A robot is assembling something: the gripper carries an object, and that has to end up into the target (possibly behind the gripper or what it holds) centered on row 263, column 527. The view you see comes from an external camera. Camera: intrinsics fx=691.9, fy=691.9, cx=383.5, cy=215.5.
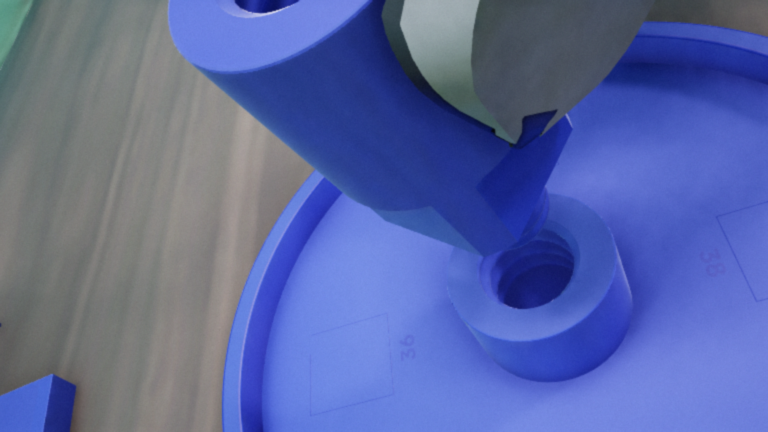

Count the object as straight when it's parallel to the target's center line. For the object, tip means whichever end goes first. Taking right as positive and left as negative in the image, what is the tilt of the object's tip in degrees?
6°
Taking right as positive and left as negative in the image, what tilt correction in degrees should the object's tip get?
-6°
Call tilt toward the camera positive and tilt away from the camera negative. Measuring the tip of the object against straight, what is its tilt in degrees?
-7°
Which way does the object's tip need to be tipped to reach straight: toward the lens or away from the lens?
Toward the lens, by 7°.
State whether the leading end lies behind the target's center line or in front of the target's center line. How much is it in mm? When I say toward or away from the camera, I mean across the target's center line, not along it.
1.5 mm behind
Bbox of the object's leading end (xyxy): [475, 184, 547, 252]
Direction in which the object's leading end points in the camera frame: [0.47, 0.42, 0.78]
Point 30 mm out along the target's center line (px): (491, 194)
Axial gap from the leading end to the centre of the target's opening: 17.7 mm
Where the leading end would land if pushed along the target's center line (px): (530, 256)
